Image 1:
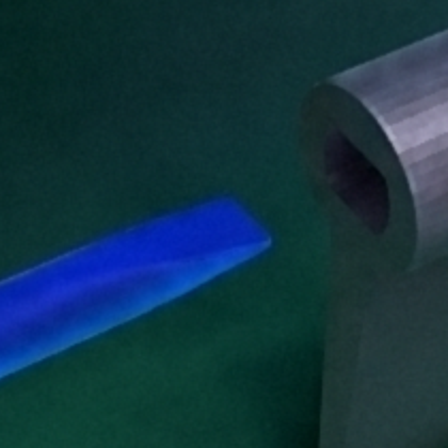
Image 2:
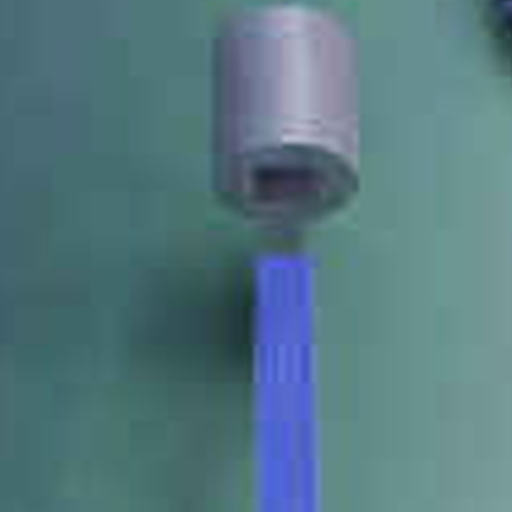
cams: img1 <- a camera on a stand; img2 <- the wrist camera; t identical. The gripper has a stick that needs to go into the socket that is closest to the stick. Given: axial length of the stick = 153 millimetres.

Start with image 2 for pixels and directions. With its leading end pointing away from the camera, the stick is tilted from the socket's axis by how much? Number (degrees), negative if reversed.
0
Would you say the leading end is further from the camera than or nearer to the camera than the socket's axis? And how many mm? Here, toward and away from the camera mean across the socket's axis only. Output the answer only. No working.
nearer, 0.4 mm
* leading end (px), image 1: [251, 220]
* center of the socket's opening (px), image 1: [356, 181]
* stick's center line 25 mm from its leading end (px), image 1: [38, 313]
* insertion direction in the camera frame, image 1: [0.78, -0.45, 0.44]
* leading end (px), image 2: [282, 256]
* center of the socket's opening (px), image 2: [285, 184]
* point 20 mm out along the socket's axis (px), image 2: [287, 298]
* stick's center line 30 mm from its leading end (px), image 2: [285, 441]
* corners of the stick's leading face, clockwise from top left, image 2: [253, 256], [310, 253], [311, 257], [254, 260]
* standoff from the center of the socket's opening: 13.1 mm
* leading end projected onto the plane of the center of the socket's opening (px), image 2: [281, 182]
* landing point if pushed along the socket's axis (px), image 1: [352, 175]
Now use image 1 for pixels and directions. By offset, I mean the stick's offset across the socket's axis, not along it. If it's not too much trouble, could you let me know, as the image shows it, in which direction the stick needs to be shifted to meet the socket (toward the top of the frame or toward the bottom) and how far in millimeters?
Toward the bottom of the frame, 0.7 mm
